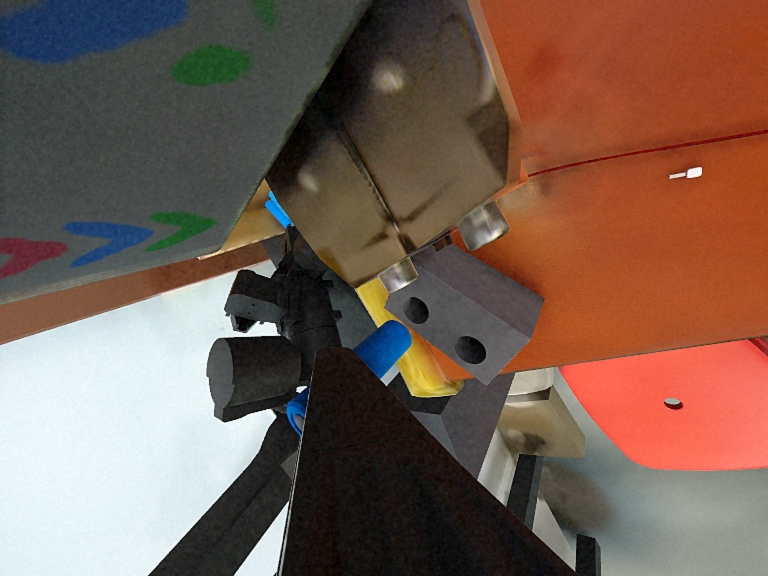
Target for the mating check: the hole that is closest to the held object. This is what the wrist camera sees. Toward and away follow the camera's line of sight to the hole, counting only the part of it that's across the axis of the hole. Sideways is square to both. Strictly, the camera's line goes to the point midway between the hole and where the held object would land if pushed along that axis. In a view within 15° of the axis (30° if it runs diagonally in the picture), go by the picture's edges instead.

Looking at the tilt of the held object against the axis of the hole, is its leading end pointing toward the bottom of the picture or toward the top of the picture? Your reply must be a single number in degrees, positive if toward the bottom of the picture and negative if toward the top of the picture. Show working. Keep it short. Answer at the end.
Leading end at (397, 334)
50 mm back along its center line: (301, 425)
If it were straight, that would be at (299, 422)
The difference has a component of 3.7 px toward the bottom of the picture
At about 3.75 px/mm, that's 3.7 / 3.75 = 1.0 mm
Its tail end leans asin(1.0 / 50) = 1° that way, so its leading end points toward the top of the picture
Answer: -1
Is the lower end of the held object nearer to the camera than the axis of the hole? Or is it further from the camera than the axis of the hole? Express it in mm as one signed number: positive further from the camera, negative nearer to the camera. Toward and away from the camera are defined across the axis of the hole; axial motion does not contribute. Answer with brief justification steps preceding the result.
Leading end at (397, 334), hole at (415, 310)
Gap along the axis ≈ 28.6 mm
Pushed straight in, it lands at (428, 306)
Its miss has a component of 12.8 px nearer to the camera
Scale that way ≈ 1.58 px/mm
Offset = 12.8 / 1.58 = 8.1 mm
Answer: -8.1
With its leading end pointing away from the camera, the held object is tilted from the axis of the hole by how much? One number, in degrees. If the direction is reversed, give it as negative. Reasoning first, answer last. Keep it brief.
Leading end at (397, 334)
50 mm back along its center line: (301, 425)
If it were straight, that would be at (299, 422)
The difference has a component of 0.1 px further from the camera
At about 1.41 px/mm, that's 0.1 / 1.41 = 0.1 mm
Its tail end leans asin(0.1 / 50) = 0° that way
Answer: 0
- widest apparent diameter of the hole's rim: 30 px
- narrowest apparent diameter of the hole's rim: 23 px
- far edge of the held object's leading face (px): (388, 342)
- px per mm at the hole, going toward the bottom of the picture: 2.0
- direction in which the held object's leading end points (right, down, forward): [0.56, -0.37, 0.74]
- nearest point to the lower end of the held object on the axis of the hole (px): (383, 338)
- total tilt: 1 deg
